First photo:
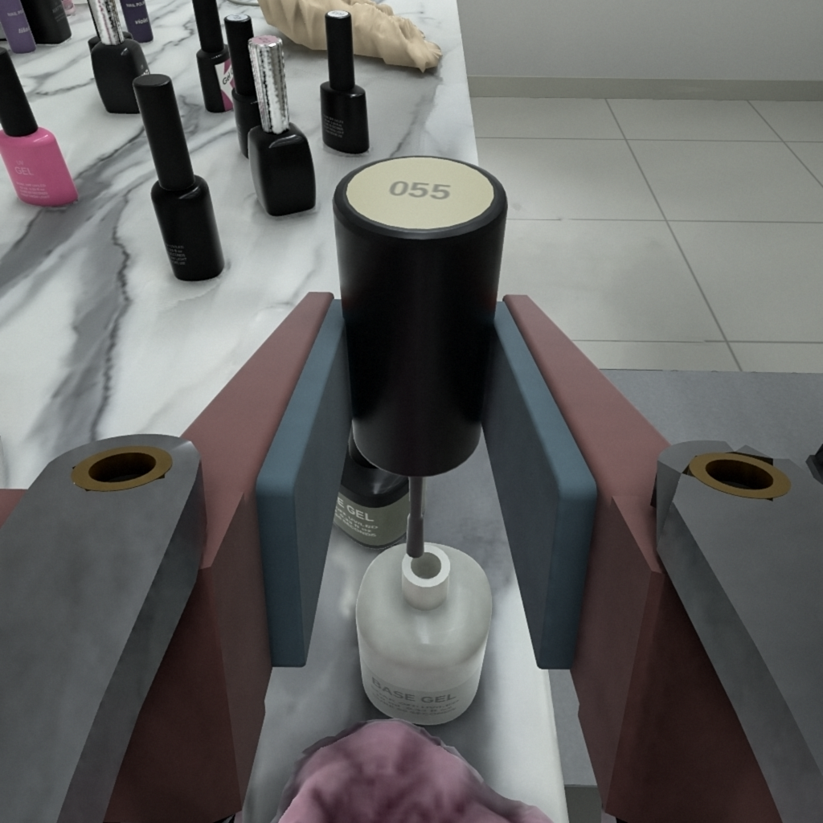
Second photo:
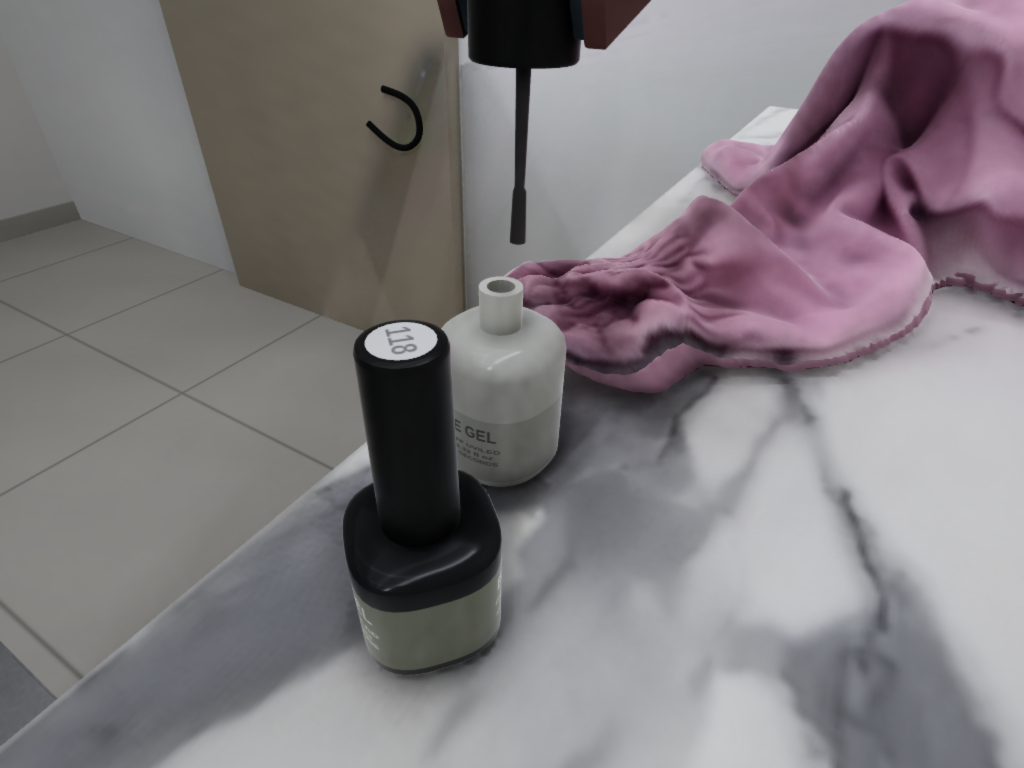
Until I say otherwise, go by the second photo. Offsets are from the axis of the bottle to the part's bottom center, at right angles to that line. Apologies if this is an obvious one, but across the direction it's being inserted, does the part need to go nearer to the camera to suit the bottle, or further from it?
nearer
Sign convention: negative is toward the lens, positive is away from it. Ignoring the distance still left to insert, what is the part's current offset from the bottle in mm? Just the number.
1.4
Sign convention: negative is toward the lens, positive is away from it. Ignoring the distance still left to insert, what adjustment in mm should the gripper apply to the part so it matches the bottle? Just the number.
-1.4
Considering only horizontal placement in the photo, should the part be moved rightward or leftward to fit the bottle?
It should be moved leftward.
